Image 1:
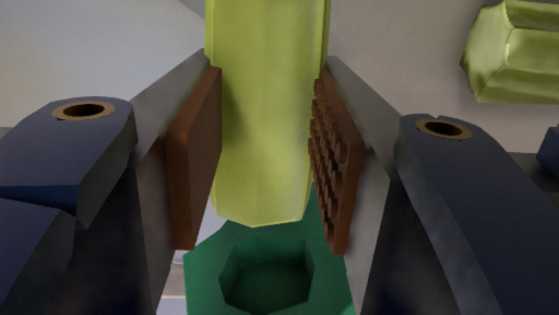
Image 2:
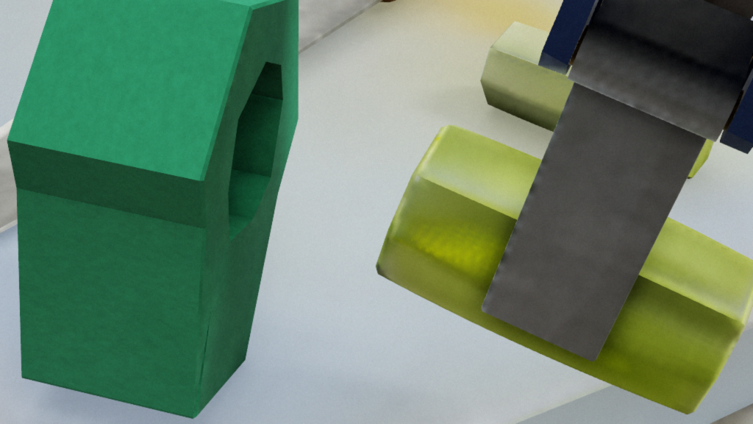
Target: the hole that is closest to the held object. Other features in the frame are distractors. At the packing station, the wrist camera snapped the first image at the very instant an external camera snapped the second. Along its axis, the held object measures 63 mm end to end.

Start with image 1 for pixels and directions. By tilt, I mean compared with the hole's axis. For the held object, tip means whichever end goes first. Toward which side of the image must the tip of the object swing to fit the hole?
Right
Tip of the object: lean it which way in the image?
Right
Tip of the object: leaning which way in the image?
Left
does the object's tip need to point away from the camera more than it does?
yes
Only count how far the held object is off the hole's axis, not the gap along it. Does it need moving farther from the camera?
No.
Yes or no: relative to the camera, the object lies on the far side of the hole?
Yes
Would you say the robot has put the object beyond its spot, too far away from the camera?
Yes
